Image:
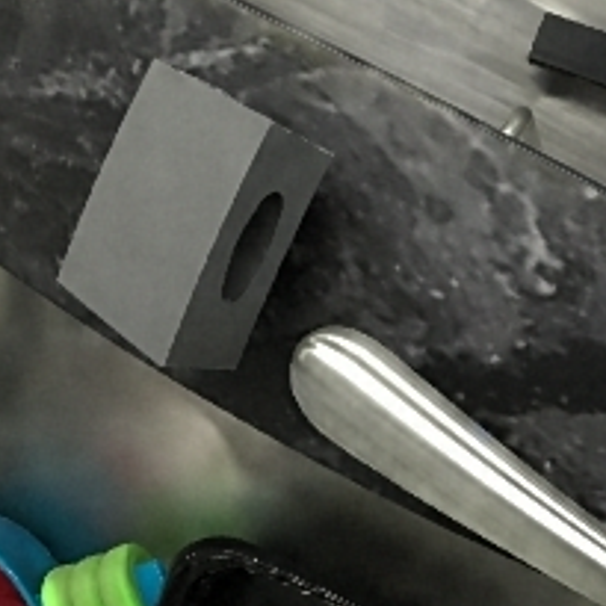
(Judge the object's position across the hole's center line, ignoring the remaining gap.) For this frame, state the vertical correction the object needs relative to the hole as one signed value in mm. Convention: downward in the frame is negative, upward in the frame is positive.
+11.0 mm
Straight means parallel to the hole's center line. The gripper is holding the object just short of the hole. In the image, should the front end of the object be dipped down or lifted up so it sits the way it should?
down
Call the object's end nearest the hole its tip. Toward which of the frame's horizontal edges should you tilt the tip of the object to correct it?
Toward the bottom edge
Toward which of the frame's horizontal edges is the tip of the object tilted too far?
Toward the top edge
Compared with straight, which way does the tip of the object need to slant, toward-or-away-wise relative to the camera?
Away from the camera
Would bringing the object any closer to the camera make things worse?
No
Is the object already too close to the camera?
No
